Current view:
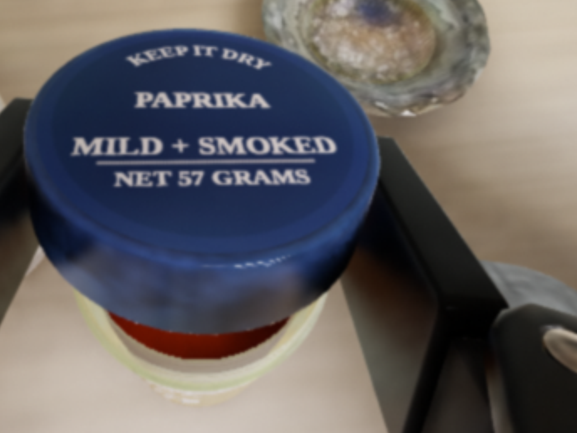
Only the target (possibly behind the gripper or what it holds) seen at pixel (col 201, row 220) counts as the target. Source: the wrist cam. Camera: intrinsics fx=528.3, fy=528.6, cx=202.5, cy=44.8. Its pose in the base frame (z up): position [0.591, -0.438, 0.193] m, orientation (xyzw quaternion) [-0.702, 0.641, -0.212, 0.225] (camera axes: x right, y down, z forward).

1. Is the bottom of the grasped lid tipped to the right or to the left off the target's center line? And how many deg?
4.1 deg left

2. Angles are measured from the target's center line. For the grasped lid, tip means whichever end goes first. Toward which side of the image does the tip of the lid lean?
Left

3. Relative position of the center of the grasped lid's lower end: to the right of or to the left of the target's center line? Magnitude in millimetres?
0.7 mm left

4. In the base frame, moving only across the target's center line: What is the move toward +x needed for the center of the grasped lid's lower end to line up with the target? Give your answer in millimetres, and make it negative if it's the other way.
-3.3

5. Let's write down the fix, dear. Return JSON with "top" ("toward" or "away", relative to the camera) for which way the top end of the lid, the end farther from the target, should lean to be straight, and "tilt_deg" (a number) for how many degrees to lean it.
{"top": "toward", "tilt_deg": 22.0}

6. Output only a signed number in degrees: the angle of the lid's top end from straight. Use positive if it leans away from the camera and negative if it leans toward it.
22.0

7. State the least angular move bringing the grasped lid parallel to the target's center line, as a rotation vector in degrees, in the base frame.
[-2, -22, 0]

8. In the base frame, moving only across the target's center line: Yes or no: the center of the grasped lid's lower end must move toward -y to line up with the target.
yes

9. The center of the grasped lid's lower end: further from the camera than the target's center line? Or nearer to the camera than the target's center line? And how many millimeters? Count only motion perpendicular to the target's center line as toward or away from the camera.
3.3 mm further

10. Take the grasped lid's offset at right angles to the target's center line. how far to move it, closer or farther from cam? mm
closer, 3.3 mm

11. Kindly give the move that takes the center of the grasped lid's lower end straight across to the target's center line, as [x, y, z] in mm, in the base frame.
[-3.3, -1.0, 0.0]

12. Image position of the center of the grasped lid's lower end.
(197, 175)

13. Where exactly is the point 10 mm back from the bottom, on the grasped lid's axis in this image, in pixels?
(203, 127)

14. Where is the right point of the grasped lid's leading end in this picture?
(356, 186)

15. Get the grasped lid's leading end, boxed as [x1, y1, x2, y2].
[28, 80, 360, 336]

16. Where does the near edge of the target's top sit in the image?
(199, 378)

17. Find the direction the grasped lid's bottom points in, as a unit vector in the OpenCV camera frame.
[-0.08, 0.85, 0.53]

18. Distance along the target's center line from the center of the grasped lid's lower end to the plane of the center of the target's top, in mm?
11.6 mm

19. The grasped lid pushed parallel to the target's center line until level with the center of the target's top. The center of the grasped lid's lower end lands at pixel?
(197, 201)

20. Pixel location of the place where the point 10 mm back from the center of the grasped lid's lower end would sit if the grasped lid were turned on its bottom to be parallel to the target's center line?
(197, 148)
